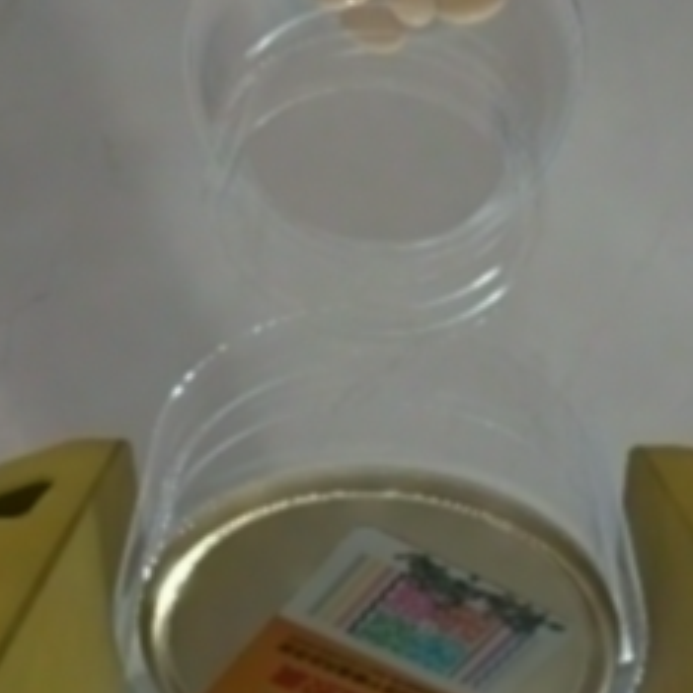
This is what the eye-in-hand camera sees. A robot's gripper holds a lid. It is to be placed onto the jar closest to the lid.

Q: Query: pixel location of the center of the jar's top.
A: (368, 222)

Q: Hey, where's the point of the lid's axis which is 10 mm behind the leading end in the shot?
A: (376, 592)

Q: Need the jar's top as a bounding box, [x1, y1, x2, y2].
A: [200, 71, 539, 354]

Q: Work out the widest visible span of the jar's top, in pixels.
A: 340 px

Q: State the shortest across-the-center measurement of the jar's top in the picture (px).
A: 281 px

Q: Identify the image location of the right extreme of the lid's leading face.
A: (611, 505)

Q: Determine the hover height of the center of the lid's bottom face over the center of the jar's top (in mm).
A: 22.7 mm

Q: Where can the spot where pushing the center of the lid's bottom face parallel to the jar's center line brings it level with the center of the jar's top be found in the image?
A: (388, 312)

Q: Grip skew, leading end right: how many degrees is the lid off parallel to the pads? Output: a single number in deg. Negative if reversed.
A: 1.4

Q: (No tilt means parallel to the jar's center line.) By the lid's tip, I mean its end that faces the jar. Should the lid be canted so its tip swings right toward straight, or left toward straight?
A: Right

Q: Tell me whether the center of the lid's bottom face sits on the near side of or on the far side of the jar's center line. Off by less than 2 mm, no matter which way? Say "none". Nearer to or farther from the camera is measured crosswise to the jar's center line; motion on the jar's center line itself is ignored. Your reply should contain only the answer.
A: far side

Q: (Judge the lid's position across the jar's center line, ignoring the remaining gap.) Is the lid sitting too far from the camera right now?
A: Yes
